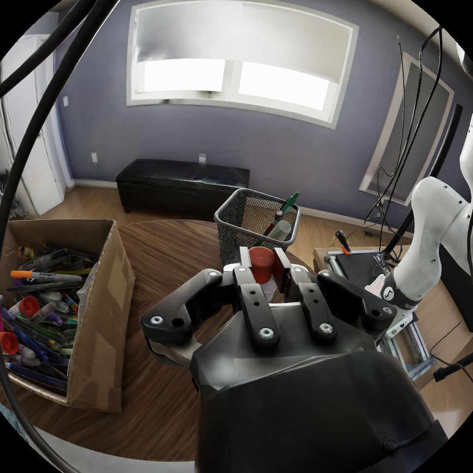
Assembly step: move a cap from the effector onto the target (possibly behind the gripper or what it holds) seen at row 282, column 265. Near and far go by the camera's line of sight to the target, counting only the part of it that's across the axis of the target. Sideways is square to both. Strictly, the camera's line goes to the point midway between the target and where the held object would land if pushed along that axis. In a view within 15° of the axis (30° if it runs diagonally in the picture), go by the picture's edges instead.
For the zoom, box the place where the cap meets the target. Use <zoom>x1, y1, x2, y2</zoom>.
<zoom>210, 220, 310, 320</zoom>
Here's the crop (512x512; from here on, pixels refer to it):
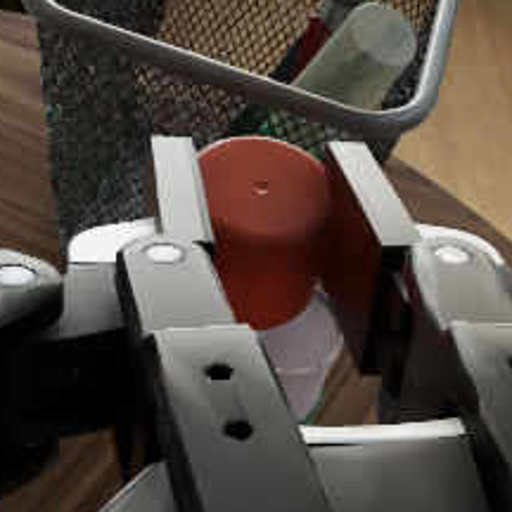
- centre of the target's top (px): [284, 321]
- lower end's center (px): [242, 272]
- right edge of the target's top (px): [343, 342]
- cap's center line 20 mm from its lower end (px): [260, 193]
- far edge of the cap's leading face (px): [262, 222]
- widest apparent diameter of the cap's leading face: 150 px
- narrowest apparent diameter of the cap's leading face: 112 px
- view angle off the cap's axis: 41°
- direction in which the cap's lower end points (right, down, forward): [-0.07, 0.77, 0.64]
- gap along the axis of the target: 12 mm
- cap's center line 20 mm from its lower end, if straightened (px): [268, 196]
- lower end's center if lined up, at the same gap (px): [300, 281]
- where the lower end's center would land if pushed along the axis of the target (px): [228, 312]

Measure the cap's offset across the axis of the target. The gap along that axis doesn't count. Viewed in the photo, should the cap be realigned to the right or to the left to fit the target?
Right

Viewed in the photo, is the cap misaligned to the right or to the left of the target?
Left

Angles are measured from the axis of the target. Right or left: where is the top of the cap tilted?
left
